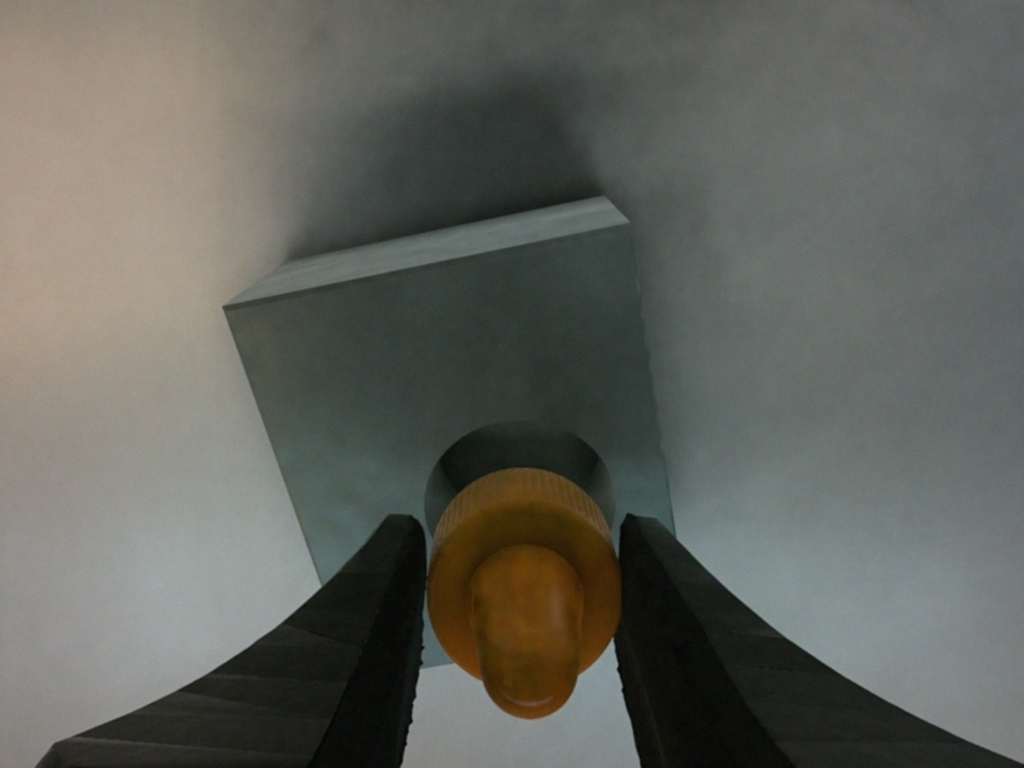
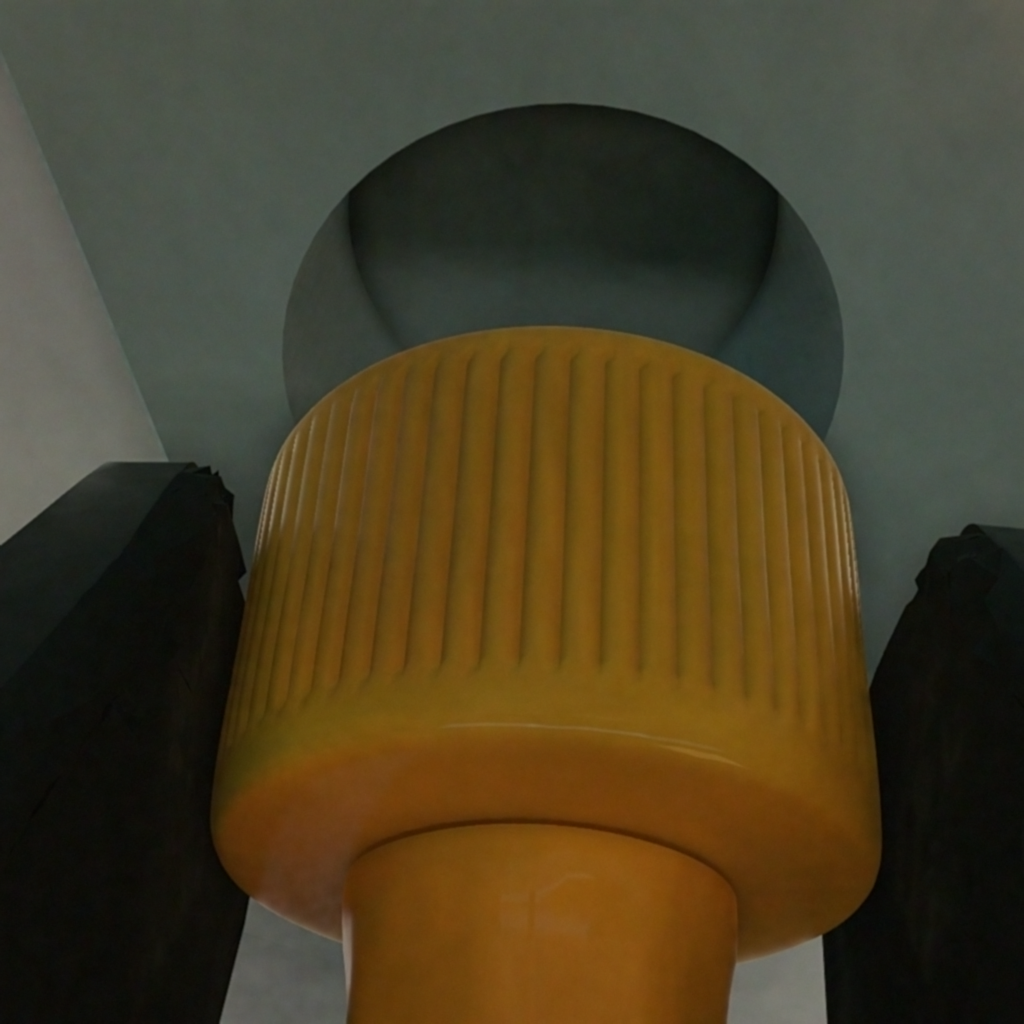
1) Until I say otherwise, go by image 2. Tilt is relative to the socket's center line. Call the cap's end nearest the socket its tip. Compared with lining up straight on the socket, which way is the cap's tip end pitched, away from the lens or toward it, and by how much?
Toward the lens, 15°

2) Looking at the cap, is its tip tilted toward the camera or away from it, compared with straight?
toward

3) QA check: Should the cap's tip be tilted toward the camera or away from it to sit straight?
The tip should be tilted 15° away from the camera.
